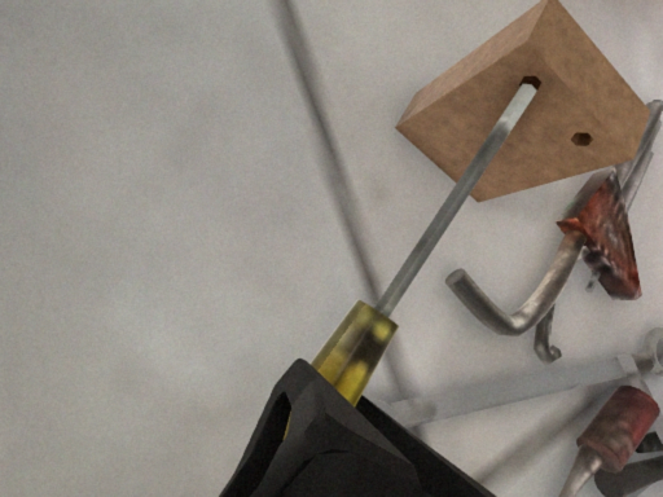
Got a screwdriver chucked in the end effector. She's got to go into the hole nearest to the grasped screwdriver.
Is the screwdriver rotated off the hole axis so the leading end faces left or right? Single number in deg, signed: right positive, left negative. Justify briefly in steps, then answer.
Leading end at [528, 89]
50 mm back along its center line: [457, 200]
If it were straight, that would be at [476, 196]
The difference has a component of 16.3 px left
At about 3.07 px/mm, that's 16.3 / 3.07 = 5.3 mm
Its back end leans asin(5.3 / 50) = 6° that way, so its leading end points right
Answer: 6
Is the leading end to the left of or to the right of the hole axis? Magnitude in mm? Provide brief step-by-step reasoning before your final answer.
Leading end at [528, 89], hole at [530, 84]
Gap along the axis ≈ 2.9 mm
Pushed straight in, it lands at [531, 83]
Its miss has a component of 0.6 px right
Scale that way ≈ 2.86 px/mm
Offset = 0.6 / 2.86 = 0.2 mm
Answer: right, 0.2 mm
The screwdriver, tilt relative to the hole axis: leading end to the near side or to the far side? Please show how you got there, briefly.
If it were straight, the screwdriver would be seen about 43° from end-on
It's seen about 53° from end-on
Its back end leans 53 - 43 = 10° to the far side, so its leading end points to the near side
Answer: near side
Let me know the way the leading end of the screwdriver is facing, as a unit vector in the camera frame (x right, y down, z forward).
[0.56, -0.82, 0.13]
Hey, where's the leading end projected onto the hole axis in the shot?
[527, 89]
